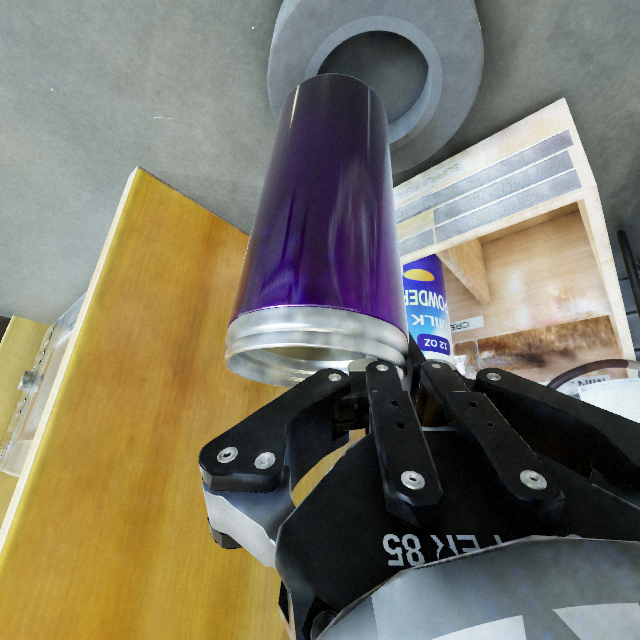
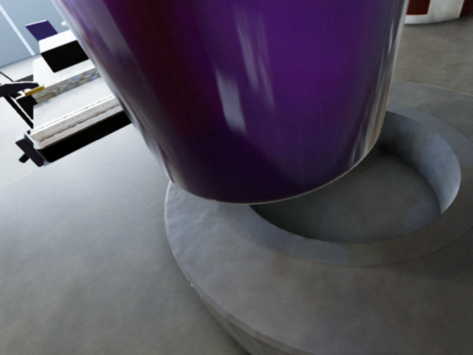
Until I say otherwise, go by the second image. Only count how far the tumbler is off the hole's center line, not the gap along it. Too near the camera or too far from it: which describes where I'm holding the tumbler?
Too near the camera.

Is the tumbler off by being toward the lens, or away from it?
Toward the lens, 6.8 mm.

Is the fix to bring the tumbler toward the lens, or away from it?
Away from the lens, 6.8 mm.

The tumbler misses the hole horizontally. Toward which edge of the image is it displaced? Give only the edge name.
left
